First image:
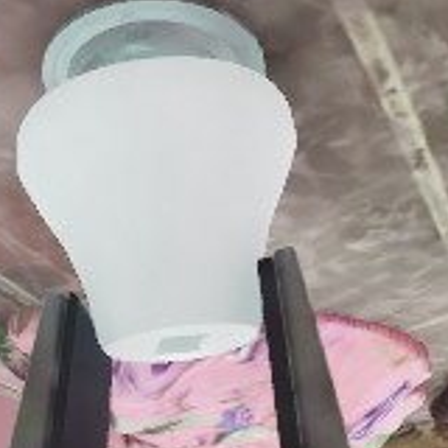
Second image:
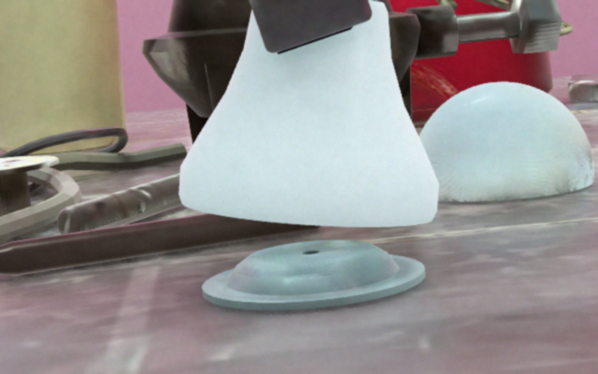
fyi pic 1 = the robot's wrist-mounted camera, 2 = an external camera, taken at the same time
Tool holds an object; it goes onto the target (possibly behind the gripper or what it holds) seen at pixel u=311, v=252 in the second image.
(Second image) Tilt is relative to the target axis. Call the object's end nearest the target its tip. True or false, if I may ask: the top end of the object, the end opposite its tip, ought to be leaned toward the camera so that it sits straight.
True
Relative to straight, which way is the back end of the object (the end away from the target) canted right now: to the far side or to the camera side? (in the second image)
Far side
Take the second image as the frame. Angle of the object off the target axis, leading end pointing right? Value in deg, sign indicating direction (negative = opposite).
-9
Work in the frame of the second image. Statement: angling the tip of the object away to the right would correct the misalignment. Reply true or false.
true
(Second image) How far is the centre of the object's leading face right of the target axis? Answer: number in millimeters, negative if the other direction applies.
0
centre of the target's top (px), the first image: (154, 98)
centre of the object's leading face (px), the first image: (154, 133)
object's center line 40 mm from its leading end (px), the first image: (177, 310)
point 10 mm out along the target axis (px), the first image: (154, 133)
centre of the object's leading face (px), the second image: (307, 209)
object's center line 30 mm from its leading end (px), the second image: (316, 76)
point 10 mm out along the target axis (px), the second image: (307, 208)
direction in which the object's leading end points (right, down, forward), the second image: [-0.06, 0.99, 0.09]
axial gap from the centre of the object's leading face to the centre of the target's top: 10 mm
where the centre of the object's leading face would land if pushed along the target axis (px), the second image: (311, 252)
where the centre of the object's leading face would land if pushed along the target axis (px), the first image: (154, 98)
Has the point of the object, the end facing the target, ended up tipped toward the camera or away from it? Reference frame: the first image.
Toward the camera
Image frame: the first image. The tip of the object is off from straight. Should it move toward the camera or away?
away
